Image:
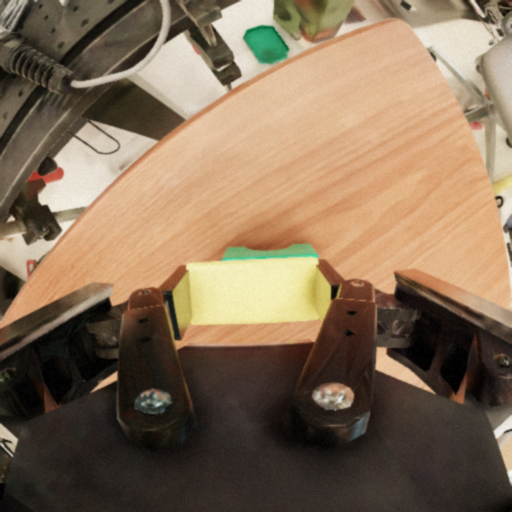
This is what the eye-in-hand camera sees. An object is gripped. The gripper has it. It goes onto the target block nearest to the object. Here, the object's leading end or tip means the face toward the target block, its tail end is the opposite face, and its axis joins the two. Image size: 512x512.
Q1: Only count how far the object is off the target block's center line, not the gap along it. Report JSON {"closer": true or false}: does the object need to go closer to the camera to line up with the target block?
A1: {"closer": false}
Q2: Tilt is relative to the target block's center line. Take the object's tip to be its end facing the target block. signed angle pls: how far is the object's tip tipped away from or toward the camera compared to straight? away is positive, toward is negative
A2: +14°
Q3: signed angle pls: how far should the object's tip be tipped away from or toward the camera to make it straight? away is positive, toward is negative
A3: -14°
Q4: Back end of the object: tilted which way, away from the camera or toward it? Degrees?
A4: Toward the camera, 14°
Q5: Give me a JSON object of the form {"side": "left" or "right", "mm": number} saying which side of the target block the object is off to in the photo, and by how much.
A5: {"side": "left", "mm": 10}
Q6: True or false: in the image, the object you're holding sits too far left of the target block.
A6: True
